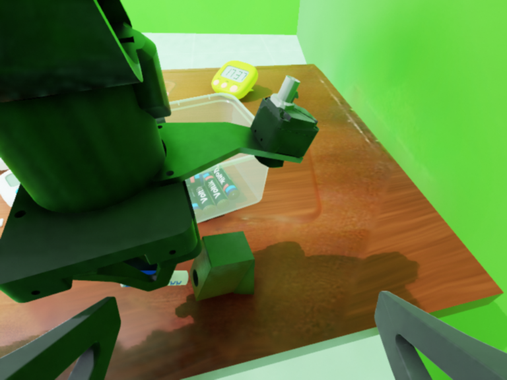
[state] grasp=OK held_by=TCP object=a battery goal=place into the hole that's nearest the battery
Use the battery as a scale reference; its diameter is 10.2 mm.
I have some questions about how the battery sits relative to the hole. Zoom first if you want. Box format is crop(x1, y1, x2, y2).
crop(130, 230, 230, 330)
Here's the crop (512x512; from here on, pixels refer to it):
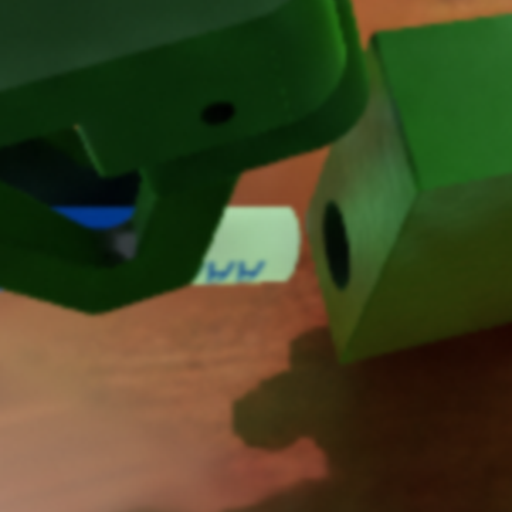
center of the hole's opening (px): [336, 245]
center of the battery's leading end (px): [287, 243]
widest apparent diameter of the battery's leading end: 74 px
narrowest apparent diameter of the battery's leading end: 28 px
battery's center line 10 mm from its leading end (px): [220, 244]
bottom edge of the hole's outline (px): [342, 291]
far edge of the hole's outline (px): [324, 247]
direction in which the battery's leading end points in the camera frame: [0.81, 0.16, 0.56]
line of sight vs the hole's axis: 75°
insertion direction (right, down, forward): [0.87, -0.05, 0.48]
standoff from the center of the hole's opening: 5.7 mm
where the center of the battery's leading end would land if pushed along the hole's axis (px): [326, 235]

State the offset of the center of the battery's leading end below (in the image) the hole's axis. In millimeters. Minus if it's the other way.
-1.6

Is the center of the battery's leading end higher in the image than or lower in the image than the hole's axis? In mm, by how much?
1.6 mm higher

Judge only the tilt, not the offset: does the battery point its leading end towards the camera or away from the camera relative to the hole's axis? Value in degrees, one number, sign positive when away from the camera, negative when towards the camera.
10

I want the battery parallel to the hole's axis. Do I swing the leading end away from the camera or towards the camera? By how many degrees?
10° towards

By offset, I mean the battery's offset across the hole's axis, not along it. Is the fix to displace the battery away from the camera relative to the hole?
No

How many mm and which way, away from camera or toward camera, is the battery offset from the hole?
4.5 mm away from the camera.

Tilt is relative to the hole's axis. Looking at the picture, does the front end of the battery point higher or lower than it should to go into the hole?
lower
